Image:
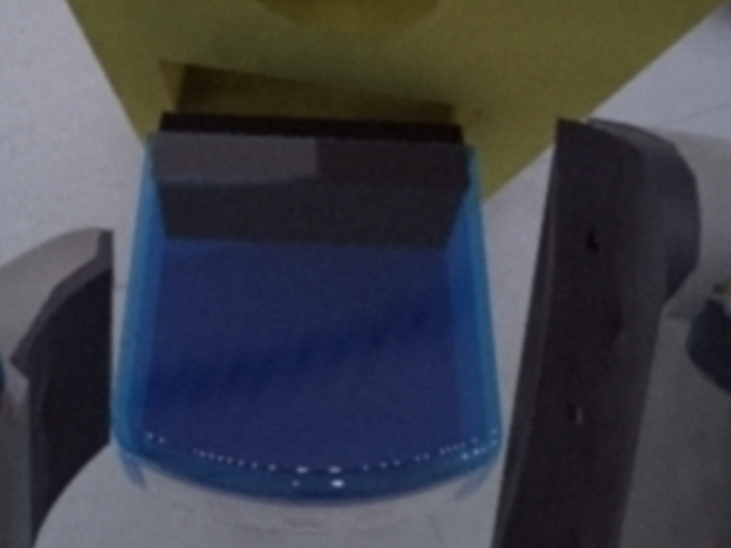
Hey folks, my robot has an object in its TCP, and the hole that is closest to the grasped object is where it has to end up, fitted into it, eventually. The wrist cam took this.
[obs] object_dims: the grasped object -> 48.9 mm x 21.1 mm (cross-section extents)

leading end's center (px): (309, 150)
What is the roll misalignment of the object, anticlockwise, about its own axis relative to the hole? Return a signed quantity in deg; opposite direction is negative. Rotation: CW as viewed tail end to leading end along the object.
+2
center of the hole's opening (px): (316, 110)
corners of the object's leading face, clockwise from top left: (161, 106), (461, 119), (441, 189), (171, 178)
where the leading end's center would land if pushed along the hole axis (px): (316, 103)
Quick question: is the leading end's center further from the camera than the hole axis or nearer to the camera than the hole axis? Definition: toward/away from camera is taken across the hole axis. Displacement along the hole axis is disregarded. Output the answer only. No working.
nearer
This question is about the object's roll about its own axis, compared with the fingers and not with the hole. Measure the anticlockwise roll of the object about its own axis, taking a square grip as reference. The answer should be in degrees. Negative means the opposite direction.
0
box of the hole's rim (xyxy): [156, 58, 485, 153]
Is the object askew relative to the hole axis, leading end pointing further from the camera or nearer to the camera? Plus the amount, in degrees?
24° further
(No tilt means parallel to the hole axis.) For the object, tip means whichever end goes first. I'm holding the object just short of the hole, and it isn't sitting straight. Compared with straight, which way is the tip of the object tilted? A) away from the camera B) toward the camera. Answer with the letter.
A
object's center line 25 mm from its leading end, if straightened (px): (285, 304)
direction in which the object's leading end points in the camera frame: [0.02, -0.74, 0.67]
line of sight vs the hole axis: 70°
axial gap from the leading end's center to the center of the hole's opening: 8.3 mm
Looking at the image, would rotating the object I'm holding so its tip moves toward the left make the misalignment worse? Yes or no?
Yes
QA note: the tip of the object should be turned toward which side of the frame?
Right
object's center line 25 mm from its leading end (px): (307, 285)
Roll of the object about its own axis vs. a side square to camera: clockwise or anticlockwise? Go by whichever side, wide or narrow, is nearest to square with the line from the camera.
clockwise
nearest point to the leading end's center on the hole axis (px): (309, 156)
